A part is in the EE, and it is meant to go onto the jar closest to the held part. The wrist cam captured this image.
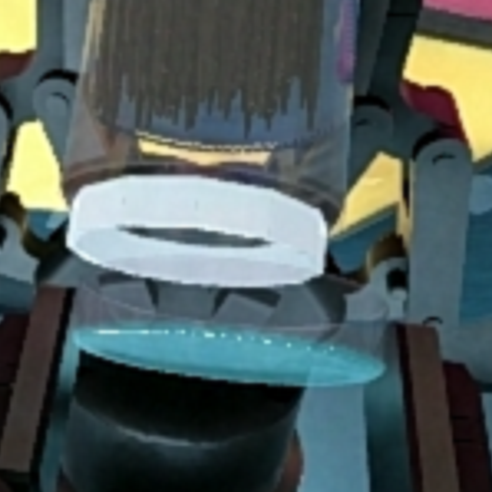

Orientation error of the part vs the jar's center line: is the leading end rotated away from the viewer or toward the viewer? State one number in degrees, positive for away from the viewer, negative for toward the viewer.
+1
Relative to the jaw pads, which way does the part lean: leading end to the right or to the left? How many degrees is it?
0°
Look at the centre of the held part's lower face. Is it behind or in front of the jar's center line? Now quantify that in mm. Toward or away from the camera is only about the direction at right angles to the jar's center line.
Hard to tell from this view: somewhere between 12.0 mm in front and 0.0 mm. A closer look or another angle would help.
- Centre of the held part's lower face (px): (228, 296)
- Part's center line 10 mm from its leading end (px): (223, 350)
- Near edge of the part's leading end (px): (237, 257)
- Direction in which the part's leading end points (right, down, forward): [0.13, -0.97, 0.20]
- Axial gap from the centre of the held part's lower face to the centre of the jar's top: 7.1 mm
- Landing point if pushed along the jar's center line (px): (232, 258)
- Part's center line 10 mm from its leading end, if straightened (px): (222, 350)
